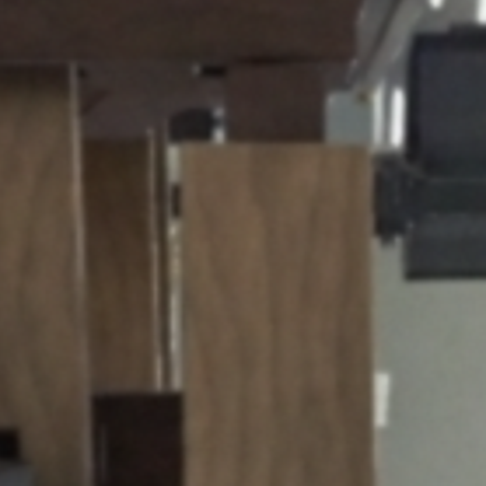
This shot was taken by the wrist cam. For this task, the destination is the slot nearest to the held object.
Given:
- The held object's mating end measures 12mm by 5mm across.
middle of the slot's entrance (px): (258, 71)
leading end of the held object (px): (273, 69)
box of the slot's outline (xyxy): [197, 66, 318, 76]
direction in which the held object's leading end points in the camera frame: [-0.02, -1.00, 0.02]
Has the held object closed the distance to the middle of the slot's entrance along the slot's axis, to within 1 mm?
yes
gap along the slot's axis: 0.7 mm
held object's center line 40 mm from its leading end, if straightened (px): (278, 406)
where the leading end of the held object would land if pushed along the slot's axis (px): (273, 62)
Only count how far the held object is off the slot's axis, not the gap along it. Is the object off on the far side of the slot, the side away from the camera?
No
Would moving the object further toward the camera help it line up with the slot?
No
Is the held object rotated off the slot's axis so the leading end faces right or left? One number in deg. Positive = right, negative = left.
0
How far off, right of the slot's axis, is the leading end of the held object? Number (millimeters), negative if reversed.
1.9
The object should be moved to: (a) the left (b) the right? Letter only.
a
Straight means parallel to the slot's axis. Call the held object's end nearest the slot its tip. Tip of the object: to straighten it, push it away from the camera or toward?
Toward
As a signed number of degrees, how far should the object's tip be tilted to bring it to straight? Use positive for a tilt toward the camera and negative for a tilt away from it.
+11°
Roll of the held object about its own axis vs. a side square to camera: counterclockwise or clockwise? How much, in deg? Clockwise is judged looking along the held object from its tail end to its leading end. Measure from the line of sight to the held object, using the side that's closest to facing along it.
clockwise, 1°
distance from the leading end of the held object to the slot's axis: 5.7 mm
